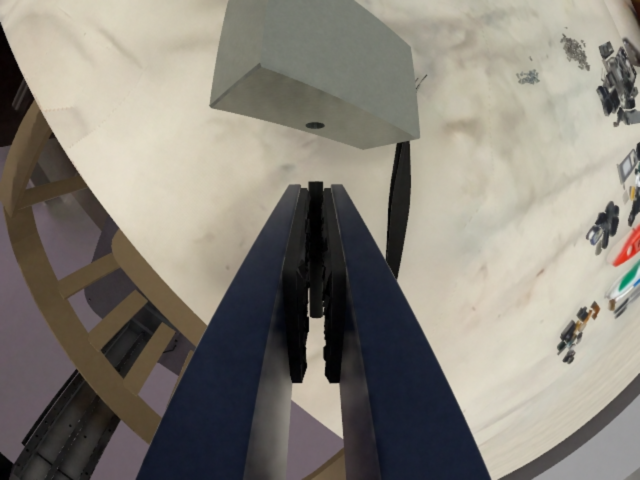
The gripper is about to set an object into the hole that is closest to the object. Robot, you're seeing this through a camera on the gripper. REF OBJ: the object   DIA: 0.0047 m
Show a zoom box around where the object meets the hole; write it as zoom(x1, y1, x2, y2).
zoom(160, 70, 380, 290)
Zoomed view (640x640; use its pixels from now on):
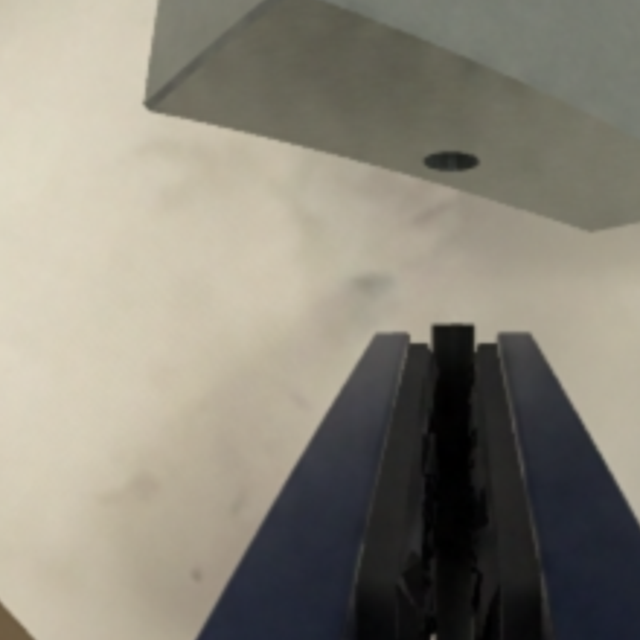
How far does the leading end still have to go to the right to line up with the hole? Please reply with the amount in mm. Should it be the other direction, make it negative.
-0.4
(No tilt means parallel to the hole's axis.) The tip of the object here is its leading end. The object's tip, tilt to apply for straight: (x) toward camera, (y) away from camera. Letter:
y
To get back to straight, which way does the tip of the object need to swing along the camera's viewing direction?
Away from the camera
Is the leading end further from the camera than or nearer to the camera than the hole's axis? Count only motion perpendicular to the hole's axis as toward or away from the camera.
further
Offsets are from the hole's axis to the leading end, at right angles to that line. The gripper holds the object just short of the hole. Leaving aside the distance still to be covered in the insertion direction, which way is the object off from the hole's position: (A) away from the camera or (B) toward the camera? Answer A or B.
A
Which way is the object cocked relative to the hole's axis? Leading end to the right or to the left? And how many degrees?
1° left
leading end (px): (453, 324)
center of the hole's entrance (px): (451, 161)
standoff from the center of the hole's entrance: 15.7 mm
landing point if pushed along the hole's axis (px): (454, 187)
